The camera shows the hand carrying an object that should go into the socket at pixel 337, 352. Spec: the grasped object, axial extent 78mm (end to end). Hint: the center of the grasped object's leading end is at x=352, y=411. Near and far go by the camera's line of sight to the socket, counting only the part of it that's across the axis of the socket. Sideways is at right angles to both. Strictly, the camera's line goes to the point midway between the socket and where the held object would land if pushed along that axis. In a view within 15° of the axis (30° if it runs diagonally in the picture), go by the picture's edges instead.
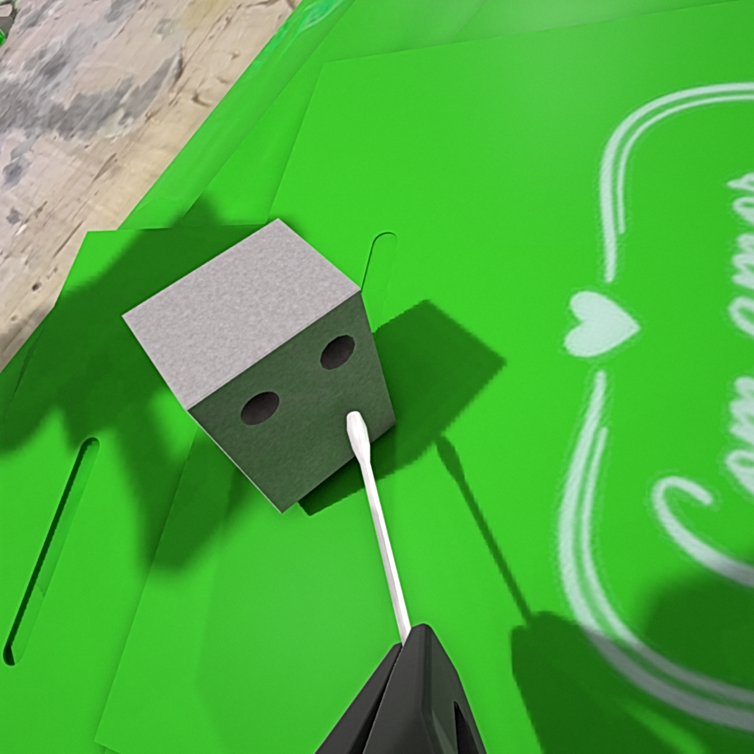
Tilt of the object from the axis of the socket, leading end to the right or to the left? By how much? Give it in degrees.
23° right
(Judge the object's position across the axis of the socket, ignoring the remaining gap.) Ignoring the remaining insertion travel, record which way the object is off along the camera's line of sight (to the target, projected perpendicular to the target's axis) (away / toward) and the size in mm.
Away, 14.9 mm
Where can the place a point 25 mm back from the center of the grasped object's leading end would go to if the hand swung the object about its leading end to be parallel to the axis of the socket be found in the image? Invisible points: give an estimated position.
x=414, y=478
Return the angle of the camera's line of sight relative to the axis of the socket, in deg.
54
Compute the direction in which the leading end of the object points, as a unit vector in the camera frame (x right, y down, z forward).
[-0.22, -0.75, 0.62]
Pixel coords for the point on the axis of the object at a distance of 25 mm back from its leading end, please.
x=373, y=497
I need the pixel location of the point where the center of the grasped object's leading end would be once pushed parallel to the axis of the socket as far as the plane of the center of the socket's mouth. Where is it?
x=339, y=397
